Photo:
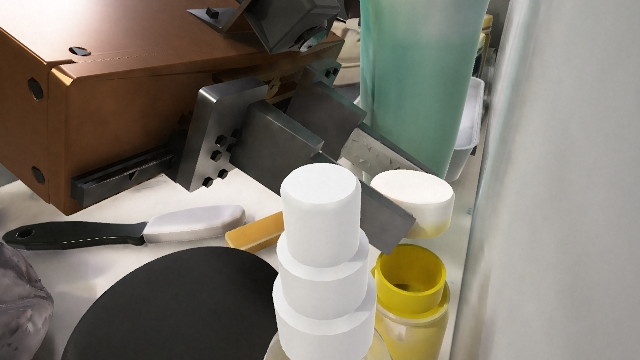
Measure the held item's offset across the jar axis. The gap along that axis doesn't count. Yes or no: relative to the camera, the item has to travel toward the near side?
Yes

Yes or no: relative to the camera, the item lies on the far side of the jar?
Yes

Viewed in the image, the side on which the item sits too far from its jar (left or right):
Left

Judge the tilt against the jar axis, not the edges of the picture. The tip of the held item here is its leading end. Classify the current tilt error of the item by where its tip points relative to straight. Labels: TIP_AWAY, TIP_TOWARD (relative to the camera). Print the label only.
TIP_TOWARD

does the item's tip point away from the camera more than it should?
no

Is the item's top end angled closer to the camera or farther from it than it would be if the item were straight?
It's angled farther from the camera.
